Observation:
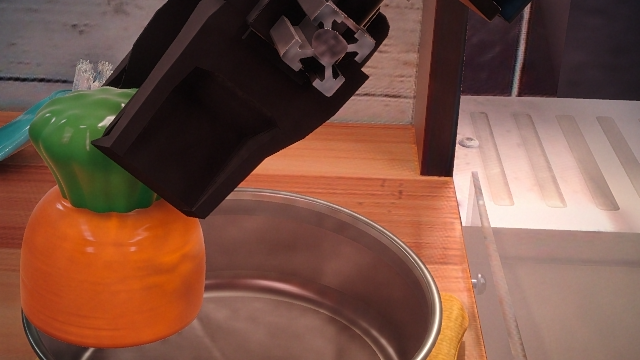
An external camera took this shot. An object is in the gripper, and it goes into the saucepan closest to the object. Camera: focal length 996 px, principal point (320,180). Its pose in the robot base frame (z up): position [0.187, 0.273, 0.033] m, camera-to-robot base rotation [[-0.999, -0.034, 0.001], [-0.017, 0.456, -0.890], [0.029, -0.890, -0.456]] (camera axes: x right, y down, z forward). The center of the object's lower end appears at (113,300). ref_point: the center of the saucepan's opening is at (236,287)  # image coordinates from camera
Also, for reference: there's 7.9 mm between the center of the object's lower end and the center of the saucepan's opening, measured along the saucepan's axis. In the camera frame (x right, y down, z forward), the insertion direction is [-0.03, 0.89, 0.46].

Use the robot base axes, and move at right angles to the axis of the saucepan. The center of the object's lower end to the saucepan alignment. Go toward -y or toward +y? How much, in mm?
-y, 18.4 mm
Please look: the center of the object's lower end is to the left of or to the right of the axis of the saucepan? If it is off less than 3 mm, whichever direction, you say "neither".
Left
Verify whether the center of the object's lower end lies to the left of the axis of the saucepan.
Yes
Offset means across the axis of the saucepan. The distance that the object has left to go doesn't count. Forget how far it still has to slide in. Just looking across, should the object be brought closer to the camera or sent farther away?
farther away
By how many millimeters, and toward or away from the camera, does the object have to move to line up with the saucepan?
14.1 mm away from the camera.
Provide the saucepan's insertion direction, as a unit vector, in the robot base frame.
[0.00, 0.00, -1.00]
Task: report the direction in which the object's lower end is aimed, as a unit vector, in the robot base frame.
[0.08, 0.05, -1.00]
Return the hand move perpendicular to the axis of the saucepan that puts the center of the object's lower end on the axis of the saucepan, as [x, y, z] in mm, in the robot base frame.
[-24.4, -18.4, 0.0]
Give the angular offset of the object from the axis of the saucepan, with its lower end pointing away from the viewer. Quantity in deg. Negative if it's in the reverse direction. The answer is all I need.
-2.0
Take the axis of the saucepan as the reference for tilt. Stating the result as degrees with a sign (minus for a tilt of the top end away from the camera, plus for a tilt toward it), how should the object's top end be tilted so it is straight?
+2.0°
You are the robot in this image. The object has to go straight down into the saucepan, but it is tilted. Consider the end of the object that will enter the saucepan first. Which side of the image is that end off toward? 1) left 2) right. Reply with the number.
1
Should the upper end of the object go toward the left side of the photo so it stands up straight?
Yes
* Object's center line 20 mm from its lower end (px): (115,215)
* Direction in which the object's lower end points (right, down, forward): [-0.11, 0.90, 0.41]
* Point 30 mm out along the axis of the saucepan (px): (235,171)
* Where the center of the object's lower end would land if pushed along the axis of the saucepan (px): (115,330)
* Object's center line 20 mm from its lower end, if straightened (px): (107,217)
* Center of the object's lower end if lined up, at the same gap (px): (236,258)
